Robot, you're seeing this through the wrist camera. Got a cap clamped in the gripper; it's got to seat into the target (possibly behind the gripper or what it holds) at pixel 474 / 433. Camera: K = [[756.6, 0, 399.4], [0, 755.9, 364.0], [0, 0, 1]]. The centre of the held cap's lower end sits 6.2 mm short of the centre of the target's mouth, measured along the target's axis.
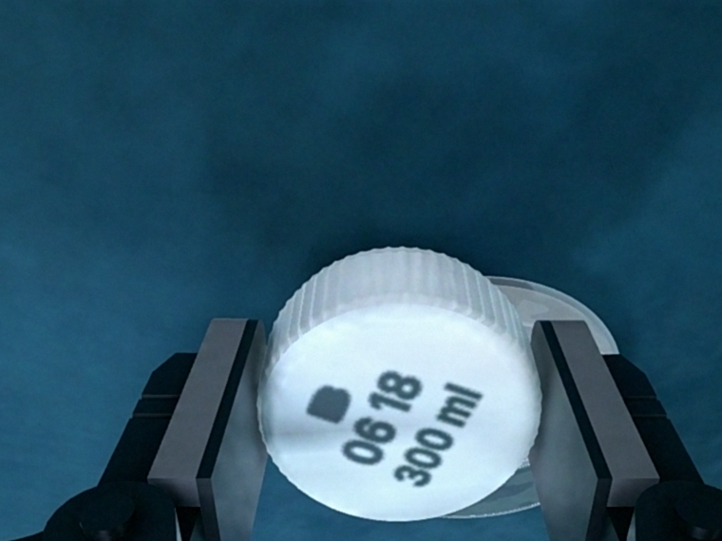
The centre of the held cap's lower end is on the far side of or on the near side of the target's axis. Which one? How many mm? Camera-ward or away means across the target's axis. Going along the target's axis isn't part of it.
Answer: Near side, 29.1 mm
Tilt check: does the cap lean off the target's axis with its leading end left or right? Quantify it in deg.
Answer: Left, 1°
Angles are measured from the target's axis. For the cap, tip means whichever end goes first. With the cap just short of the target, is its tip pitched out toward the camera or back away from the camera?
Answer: Back away from the camera
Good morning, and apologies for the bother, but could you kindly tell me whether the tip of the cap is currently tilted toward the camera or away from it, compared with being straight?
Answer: Away
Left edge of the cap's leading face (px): (277, 367)
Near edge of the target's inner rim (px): (470, 323)
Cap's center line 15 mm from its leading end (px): (399, 415)
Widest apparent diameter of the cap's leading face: 245 px
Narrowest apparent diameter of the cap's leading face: 203 px
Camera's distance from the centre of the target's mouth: 14.6 cm
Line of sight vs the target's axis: 52°
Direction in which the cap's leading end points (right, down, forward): [-0.01, -0.56, 0.83]
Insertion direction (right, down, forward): [-0.02, -0.72, 0.69]
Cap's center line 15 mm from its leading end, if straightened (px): (400, 430)
